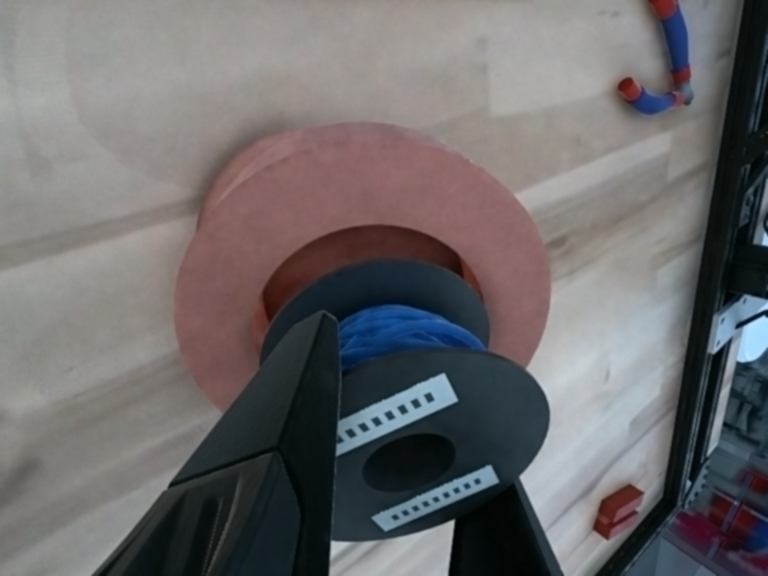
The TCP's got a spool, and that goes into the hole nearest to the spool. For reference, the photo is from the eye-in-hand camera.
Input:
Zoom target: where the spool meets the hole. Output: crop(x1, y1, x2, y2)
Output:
crop(210, 186, 600, 576)
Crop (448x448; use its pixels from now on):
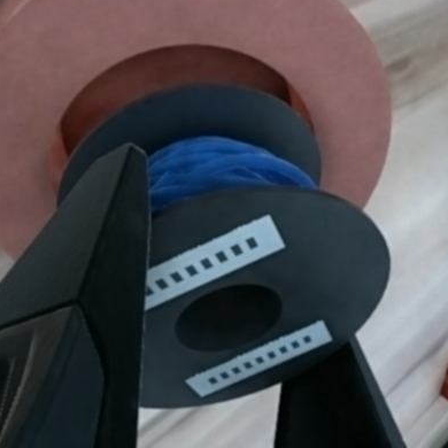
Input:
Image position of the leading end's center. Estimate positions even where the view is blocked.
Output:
[194, 197]
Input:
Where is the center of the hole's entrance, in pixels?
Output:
[187, 170]
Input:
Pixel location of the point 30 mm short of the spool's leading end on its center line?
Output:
[221, 292]
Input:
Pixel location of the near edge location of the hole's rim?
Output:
[164, 46]
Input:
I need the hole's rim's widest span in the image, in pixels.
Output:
268 px
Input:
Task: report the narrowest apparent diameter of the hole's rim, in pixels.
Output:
219 px
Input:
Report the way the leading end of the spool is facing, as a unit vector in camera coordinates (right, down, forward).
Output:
[-0.21, -0.55, 0.81]
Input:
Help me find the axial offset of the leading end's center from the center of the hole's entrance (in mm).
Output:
5 mm
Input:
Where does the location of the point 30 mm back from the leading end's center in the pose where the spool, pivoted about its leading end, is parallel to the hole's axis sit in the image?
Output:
[211, 285]
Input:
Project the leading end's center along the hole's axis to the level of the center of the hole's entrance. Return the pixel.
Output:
[192, 185]
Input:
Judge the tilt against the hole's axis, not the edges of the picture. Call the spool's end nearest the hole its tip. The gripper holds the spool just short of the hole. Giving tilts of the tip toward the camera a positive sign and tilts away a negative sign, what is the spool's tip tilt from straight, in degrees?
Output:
+6°
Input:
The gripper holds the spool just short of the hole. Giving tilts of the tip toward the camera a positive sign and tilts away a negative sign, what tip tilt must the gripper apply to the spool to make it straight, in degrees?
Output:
-6°
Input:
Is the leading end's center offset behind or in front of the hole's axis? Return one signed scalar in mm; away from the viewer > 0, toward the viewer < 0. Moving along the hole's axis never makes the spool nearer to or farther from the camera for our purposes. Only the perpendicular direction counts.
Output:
5
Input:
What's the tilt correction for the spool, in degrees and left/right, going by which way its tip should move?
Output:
4° right
